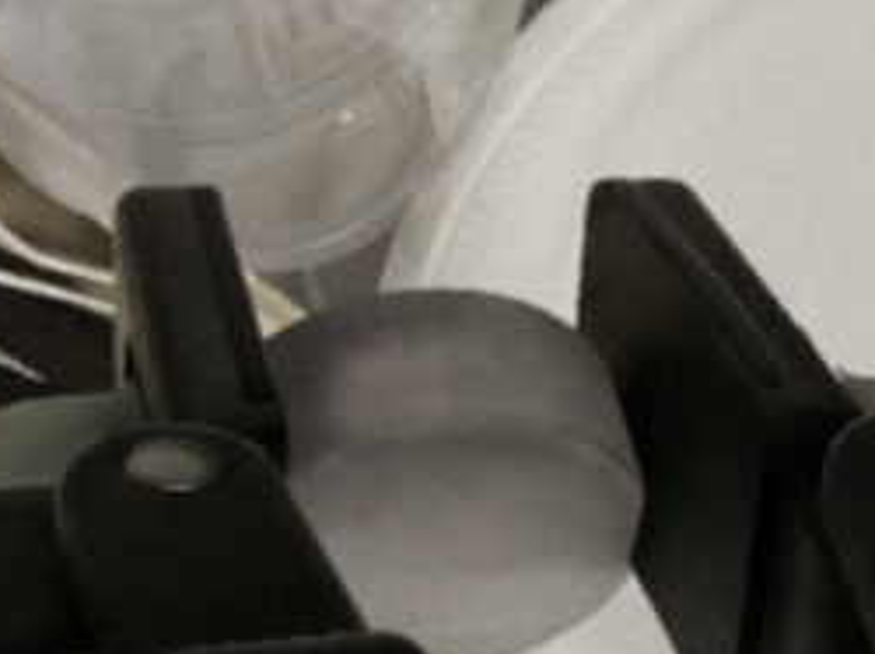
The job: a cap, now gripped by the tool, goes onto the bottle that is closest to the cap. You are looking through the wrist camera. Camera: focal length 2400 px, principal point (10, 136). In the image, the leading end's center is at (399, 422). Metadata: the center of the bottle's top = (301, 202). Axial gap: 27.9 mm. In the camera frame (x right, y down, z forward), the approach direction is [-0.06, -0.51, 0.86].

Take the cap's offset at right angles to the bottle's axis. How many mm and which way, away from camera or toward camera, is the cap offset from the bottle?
1.6 mm away from the camera.

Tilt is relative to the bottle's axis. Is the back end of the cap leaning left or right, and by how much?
Left, 4°

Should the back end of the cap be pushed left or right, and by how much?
Right, 4°

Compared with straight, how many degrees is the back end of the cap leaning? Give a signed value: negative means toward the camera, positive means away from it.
+13°

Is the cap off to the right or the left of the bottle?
It's off to the right.

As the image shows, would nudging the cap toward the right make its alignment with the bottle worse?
Yes
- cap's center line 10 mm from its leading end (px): (425, 538)
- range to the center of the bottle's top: 19.3 cm
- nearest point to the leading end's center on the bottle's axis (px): (366, 413)
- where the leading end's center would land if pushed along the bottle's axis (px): (330, 210)
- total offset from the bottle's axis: 2.6 mm
